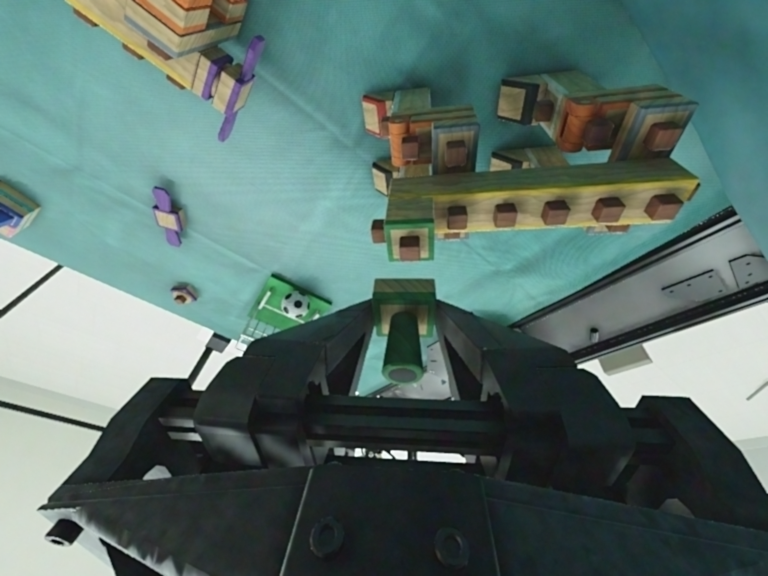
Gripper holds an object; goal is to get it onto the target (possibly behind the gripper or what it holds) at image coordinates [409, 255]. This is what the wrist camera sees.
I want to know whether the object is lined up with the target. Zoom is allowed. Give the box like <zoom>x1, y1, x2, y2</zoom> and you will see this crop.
<zoom>320, 240, 480, 400</zoom>
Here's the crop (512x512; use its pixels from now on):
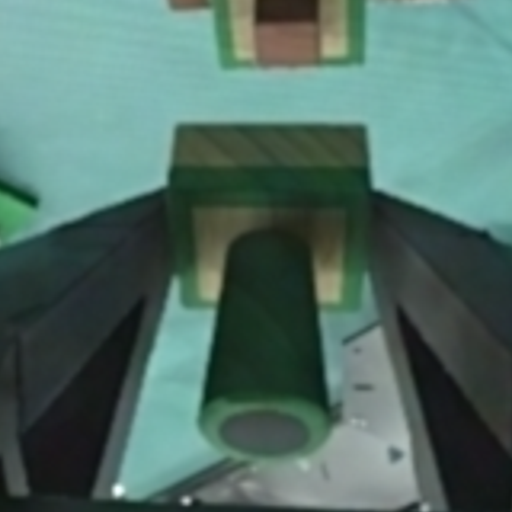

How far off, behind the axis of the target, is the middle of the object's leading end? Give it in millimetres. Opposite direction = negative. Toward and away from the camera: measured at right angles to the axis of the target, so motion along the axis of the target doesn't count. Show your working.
Leading end at (271, 185), target at (286, 48)
Gap along the axis ≈ 34.4 mm
Pushed straight on, it lands at (278, 55)
Its miss has a component of 7.6 px away from the viewer
Scale that way ≈ 3.93 px/mm
Offset = 7.6 / 3.93 = 1.9 mm
Answer: 1.9

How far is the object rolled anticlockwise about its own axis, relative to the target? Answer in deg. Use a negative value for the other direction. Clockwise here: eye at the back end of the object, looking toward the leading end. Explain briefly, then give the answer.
Across its leading end, its midline runs from (180, 184) to (363, 186)
Matched to the target, that would run from (180, 187) to (363, 182)
So it's rolled about 3° clockwise
Answer: -3

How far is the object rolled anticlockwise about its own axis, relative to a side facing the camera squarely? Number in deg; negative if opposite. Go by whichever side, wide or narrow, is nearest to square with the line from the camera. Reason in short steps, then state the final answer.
Across its leading end, its midline runs from (180, 184) to (363, 186)
Square to the camera, that would run from (180, 182) to (363, 188)
So it's rolled about 2° anticlockwise
Answer: 2

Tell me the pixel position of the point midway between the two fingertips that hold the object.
(271, 202)

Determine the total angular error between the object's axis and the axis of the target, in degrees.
2°
